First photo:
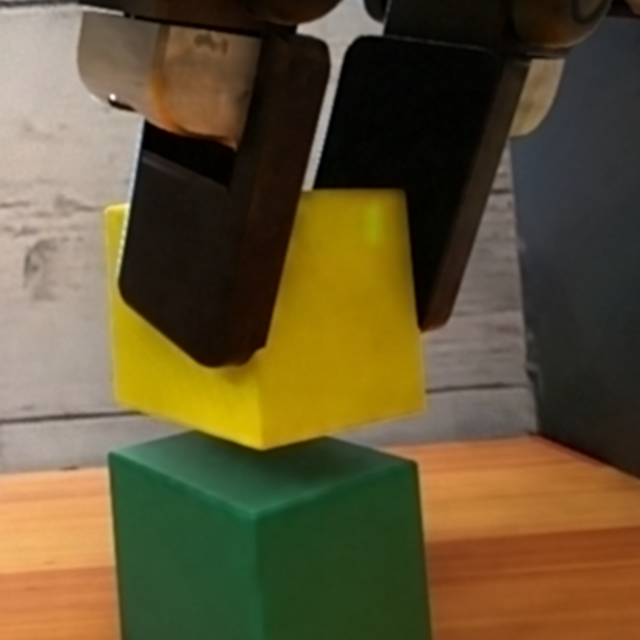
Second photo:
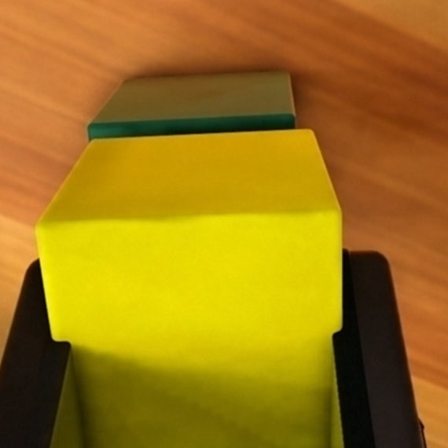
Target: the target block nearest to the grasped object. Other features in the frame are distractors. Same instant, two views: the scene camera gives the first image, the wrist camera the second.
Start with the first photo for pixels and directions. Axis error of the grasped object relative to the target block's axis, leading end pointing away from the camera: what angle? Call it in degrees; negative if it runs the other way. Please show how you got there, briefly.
If it were straight, the grasped object would be seen about 75° from end-on
It's seen about 77° from end-on
Its rear end leans 77 - 75 = 2° away from the camera, so its leading end points toward the camera
Answer: -2
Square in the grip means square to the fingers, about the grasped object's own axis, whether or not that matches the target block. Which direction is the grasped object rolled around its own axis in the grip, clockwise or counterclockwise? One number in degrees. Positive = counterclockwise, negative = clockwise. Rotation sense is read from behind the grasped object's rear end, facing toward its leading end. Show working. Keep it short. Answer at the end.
Across its leading end, its midline runs from [177, 424] to [334, 394]
Square in the fingers, that would run from [175, 424] to [336, 394]
So it's rolled about 1° counterclockwise
Answer: 1
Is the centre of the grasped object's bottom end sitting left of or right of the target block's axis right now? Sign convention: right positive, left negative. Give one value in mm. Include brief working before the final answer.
Leading end at [260, 408], target block at [252, 454]
Gap along the axis ≈ 6.0 mm
Pushed straight on, it lands at [264, 452]
Its miss has a component of 12.0 px right
Scale that way ≈ 7.62 px/mm
Offset = 12.0 / 7.62 = 1.6 mm
Answer: 1.6
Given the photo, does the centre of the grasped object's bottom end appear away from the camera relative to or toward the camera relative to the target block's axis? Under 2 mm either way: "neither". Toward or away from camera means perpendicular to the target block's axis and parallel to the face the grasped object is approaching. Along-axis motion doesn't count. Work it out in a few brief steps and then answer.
The first photo: leading end at [260, 408], target block at [252, 454]
The second photo: leading end at [208, 235], target block at [198, 217]
Let g be the gap along the axis, d the offset away from the first photo's camera, and s the offset to the right in the first photo
s ≈ 1.6 mm
In the first photo it looks 6.1 mm out along the axis: 0.95 g + 0.31 d = 6.1
In the second photo it looks 2.2 mm out along the axis: 0.4 g - 0.81 d + 0.44 s = 2.2
Solving: g = 6.0 mm, d = 1.1 mm
Answer: neither
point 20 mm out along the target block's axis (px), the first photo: [241, 309]
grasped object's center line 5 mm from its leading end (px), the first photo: [258, 372]
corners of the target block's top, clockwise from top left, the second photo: [84, 123], [296, 113], [302, 303], [109, 309]
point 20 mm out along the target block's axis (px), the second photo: [184, 282]
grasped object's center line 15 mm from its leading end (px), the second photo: [203, 286]
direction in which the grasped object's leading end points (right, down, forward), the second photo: [-0.01, -0.34, 0.94]
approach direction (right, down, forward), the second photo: [0.03, -0.36, 0.93]
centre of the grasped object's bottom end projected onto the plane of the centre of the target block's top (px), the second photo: [211, 218]
